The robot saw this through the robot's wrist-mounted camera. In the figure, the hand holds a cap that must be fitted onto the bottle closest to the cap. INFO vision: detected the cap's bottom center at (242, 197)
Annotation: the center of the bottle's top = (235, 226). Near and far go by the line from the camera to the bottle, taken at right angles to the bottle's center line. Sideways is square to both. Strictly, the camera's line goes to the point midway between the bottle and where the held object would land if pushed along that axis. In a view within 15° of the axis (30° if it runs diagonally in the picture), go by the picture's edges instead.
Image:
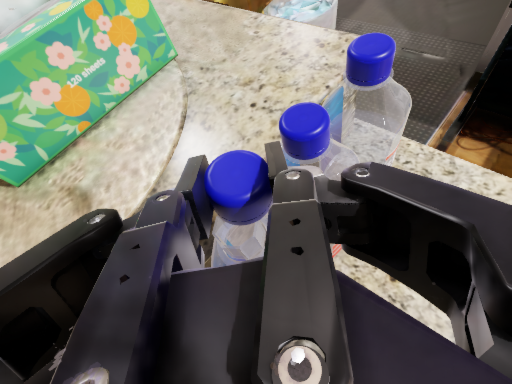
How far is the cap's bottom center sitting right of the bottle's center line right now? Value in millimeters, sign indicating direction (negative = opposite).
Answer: 10.5
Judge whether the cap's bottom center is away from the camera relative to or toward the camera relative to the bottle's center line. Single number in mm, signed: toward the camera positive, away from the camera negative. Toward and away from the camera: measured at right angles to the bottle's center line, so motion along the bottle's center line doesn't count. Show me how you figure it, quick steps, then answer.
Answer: Bottom at (242, 197), bottle at (235, 226)
Gap along the axis ≈ 7.1 mm
Pushed straight on, it lands at (246, 204)
Its miss has a component of 11.6 px away from the camera
Scale that way ≈ 1.75 px/mm
Offset = 11.6 / 1.75 = 6.6 mm
Final answer: -6.6
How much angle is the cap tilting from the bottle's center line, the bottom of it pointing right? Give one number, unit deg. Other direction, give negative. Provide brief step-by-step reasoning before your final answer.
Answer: Bottom at (242, 197)
20 mm back along its center line: (235, 173)
If it were straight, that would be at (229, 175)
The difference has a component of 5.6 px right
At about 2.39 px/mm, that's 5.6 / 2.39 = 2.3 mm
Its back end leans asin(2.3 / 20) = 7° that way, so its bottom points left
Final answer: -7
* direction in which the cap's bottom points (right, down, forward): [0.11, 0.52, 0.85]
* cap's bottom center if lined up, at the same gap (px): (230, 220)
